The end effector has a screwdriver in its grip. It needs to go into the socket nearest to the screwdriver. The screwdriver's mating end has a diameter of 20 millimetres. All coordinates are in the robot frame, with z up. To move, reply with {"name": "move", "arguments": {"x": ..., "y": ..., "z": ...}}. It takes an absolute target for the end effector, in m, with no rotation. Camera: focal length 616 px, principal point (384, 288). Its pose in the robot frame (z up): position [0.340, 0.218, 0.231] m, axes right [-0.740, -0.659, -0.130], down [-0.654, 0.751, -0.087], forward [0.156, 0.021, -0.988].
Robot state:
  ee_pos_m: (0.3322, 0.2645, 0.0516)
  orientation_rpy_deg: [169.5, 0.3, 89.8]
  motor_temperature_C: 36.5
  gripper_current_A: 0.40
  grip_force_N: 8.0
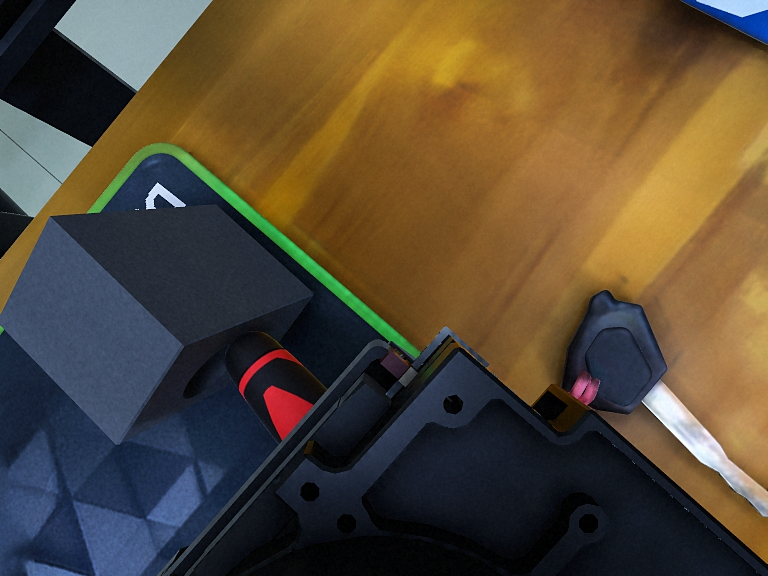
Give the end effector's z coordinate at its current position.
0.0516 m
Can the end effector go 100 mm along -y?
{"name": "move", "arguments": {"x": 0.3322, "y": 0.1645, "z": 0.0516}}
